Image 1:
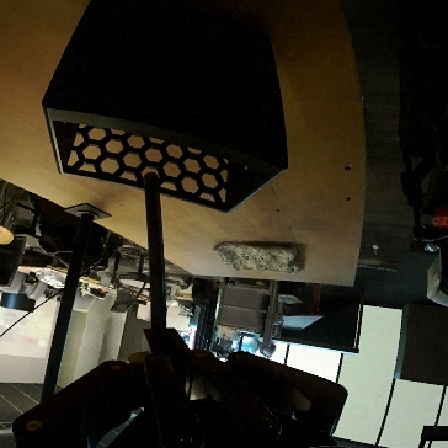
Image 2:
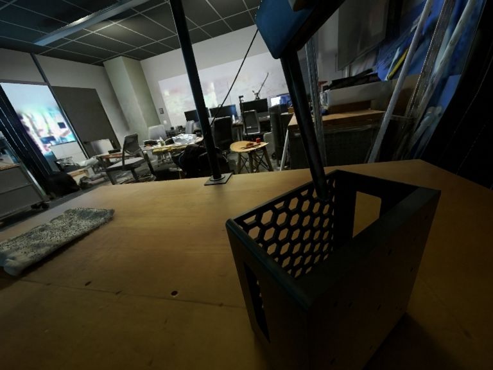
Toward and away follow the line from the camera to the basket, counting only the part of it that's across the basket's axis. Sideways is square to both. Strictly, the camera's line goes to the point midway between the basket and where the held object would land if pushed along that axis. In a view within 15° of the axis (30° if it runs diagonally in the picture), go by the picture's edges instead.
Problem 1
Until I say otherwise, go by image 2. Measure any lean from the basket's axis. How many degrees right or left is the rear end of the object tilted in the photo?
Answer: 10° left.
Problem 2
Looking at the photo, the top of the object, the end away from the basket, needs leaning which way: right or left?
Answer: right
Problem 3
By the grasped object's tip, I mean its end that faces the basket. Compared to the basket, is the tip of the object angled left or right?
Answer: Right.
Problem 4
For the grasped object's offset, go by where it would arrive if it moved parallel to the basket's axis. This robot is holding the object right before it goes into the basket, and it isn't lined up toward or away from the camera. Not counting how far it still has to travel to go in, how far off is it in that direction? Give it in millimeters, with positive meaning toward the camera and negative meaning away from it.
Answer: -4 mm
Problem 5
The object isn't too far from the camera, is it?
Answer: Yes, it is.
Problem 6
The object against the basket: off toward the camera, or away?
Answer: away
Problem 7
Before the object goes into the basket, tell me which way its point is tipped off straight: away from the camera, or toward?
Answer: Away
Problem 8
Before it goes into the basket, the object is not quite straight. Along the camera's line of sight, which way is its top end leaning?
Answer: Toward the camera
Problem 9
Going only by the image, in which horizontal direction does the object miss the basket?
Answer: Leftward
